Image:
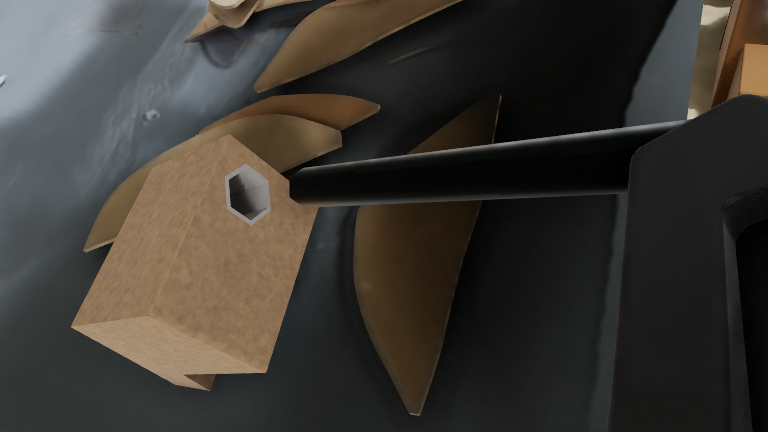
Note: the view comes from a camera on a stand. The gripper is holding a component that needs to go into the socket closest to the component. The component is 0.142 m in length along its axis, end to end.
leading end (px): [301, 188]
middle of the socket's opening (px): [248, 194]
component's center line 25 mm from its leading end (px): [379, 181]
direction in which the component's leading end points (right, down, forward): [-0.71, 0.02, 0.71]
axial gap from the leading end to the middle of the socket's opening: 13.0 mm
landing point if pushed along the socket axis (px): [264, 199]
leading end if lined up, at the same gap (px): [285, 182]

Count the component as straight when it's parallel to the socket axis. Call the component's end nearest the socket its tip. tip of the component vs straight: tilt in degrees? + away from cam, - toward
+9°

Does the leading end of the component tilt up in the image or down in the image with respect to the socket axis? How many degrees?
7° up

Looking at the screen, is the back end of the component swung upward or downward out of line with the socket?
downward

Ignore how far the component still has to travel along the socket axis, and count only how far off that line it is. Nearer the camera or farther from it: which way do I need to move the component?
Nearer the camera.

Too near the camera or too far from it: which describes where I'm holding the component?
Too far from it.
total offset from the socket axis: 4.8 mm
